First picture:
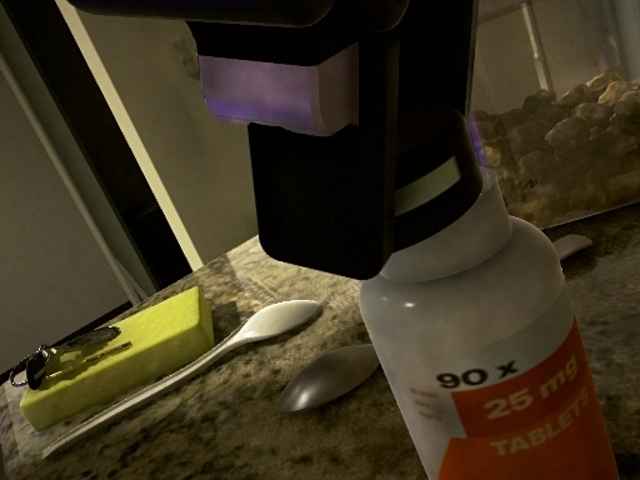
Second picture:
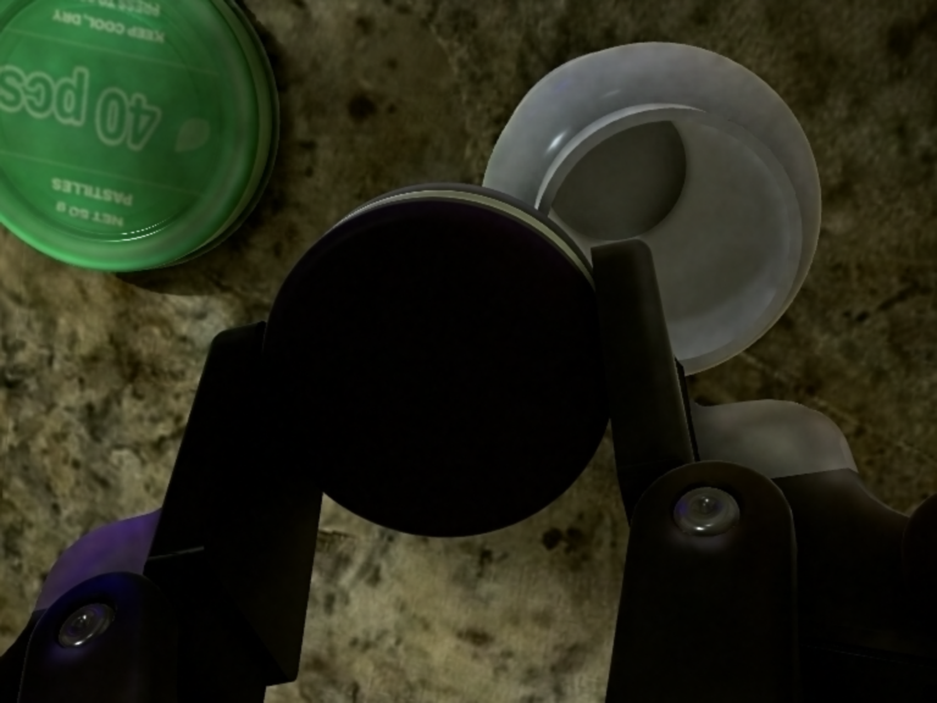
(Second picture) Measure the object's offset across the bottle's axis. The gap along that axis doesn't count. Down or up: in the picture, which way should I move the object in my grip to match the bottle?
up
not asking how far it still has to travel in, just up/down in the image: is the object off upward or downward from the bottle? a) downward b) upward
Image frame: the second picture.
a
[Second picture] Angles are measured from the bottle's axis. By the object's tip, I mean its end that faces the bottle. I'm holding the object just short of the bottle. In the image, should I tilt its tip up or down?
Down
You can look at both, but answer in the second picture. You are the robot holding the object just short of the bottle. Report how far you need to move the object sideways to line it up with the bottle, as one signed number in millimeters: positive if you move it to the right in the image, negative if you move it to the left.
+27.0 mm
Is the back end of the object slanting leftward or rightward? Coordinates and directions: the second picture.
It slants leftward.
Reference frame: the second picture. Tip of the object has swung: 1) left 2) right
2
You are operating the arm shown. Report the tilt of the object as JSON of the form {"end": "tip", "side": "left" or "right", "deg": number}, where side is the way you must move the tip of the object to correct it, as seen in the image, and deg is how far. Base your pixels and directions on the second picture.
{"end": "tip", "side": "left", "deg": 2}
